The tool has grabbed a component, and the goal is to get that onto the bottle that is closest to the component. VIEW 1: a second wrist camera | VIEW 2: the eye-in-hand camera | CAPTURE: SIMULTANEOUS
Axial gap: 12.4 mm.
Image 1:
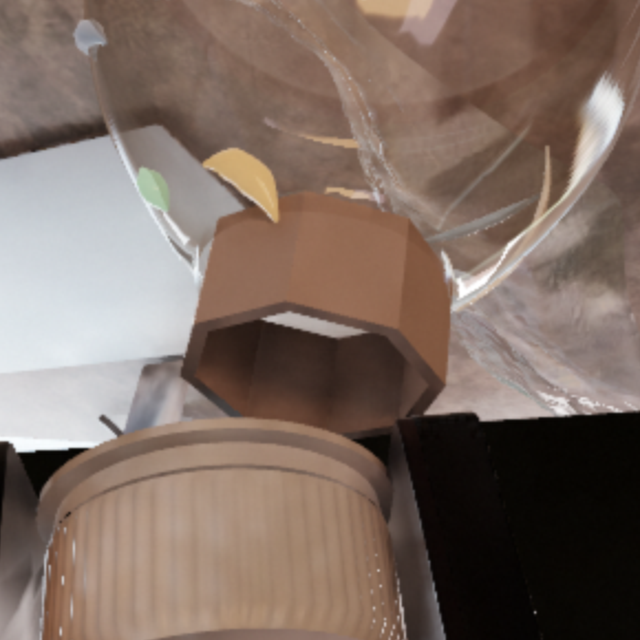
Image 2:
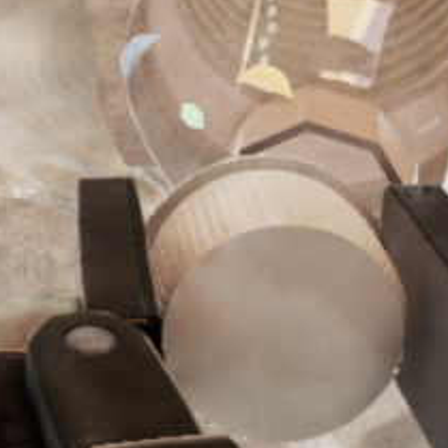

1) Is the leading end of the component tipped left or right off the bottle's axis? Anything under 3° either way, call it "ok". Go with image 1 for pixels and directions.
Left

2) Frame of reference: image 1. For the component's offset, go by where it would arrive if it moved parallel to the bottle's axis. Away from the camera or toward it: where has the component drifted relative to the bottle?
Away from it

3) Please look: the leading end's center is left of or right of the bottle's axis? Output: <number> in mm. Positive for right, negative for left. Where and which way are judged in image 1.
-5.9

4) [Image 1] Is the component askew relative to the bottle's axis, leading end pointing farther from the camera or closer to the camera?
Farther

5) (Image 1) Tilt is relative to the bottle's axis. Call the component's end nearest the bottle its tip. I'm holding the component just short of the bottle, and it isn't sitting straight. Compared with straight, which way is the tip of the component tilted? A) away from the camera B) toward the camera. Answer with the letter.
A

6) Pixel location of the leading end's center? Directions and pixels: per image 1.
(218, 509)

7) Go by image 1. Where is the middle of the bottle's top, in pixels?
(308, 380)

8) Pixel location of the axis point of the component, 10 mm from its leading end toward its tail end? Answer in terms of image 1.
(224, 620)

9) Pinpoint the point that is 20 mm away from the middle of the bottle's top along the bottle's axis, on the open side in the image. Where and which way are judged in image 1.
(275, 594)

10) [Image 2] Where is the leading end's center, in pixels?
(259, 270)

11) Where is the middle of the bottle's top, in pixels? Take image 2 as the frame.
(315, 208)

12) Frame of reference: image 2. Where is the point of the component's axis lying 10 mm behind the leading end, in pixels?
(274, 311)

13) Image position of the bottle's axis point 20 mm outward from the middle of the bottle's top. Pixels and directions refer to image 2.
(310, 290)

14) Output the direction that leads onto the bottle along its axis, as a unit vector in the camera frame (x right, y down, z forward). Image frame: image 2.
[0.25, -0.30, 0.92]

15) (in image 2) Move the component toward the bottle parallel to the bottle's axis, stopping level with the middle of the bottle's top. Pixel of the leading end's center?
(265, 221)

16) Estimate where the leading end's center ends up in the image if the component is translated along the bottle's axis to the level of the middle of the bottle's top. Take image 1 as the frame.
(242, 387)

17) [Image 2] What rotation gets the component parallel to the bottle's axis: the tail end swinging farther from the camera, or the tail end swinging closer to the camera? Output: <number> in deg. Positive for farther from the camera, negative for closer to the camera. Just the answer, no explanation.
4.5

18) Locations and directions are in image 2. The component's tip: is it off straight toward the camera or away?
Away, by 4.5°.
